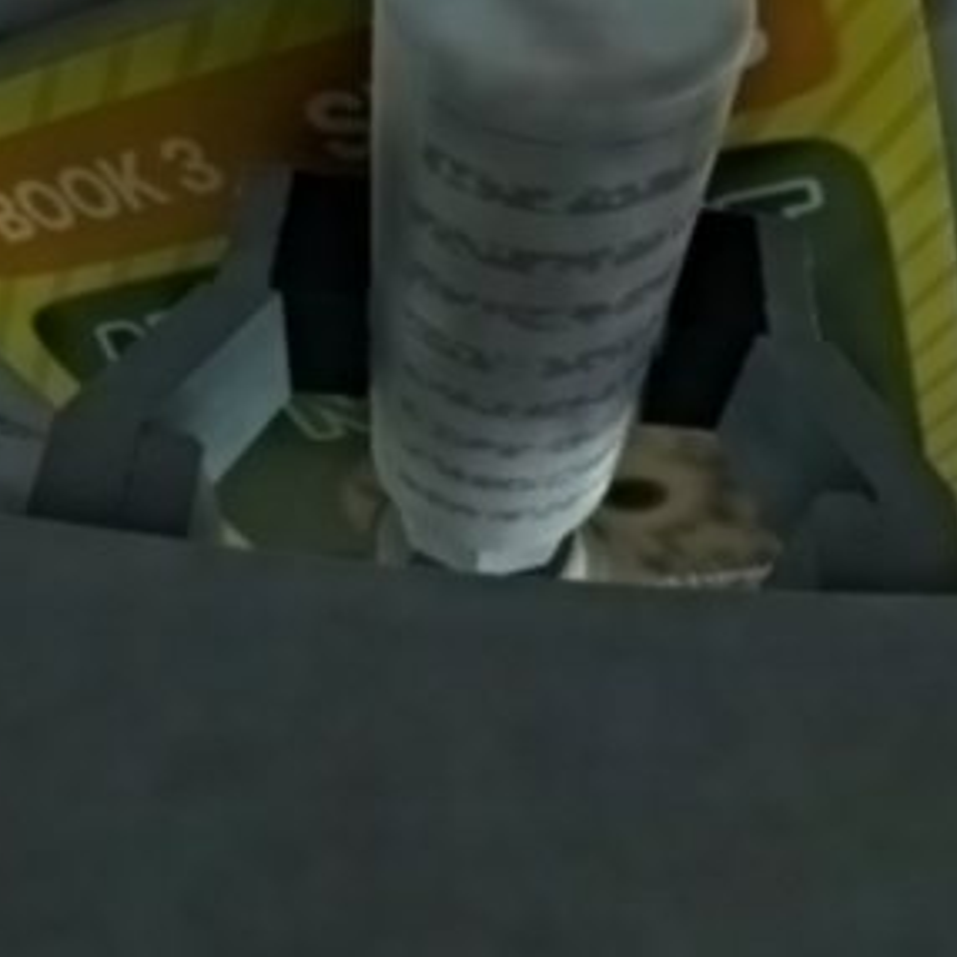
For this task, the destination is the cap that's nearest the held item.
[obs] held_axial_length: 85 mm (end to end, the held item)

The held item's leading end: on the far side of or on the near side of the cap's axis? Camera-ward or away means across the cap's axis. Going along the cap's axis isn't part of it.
Near side

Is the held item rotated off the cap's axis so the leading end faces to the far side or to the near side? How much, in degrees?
Far side, 9 deg

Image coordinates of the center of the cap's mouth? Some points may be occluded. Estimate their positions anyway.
[467, 534]

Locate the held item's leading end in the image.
[486, 495]

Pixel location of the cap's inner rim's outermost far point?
[440, 461]

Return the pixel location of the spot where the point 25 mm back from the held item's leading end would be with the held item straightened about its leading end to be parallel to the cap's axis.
[445, 380]

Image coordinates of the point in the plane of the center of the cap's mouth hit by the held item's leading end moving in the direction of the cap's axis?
[500, 533]
